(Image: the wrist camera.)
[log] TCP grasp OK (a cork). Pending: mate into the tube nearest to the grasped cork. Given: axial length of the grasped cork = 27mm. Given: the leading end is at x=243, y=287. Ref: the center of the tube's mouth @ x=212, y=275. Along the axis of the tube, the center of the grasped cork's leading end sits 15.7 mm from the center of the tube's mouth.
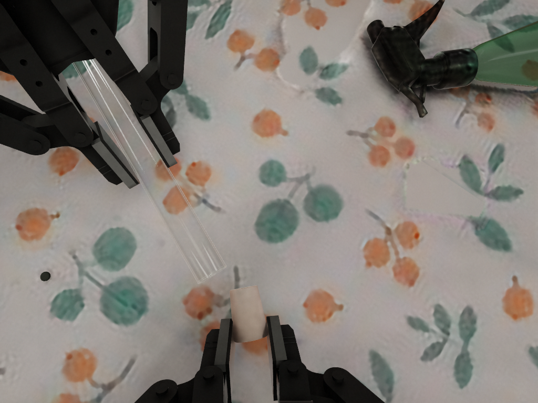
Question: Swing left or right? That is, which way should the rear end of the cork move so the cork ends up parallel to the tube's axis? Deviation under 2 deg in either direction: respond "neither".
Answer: right

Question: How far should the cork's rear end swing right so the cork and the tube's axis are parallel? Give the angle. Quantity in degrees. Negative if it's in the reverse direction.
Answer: 22

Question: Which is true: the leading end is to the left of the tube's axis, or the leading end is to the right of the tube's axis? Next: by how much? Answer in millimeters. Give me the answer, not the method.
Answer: right, 11.4 mm

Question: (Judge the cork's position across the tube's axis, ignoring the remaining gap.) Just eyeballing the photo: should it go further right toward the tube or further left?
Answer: It should go further left.
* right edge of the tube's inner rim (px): x=225, y=267
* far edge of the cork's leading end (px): x=242, y=287
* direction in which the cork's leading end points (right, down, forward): [-0.18, -0.96, 0.23]
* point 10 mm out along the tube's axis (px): x=221, y=289
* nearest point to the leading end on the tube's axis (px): x=226, y=298
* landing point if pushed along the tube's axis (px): x=229, y=263
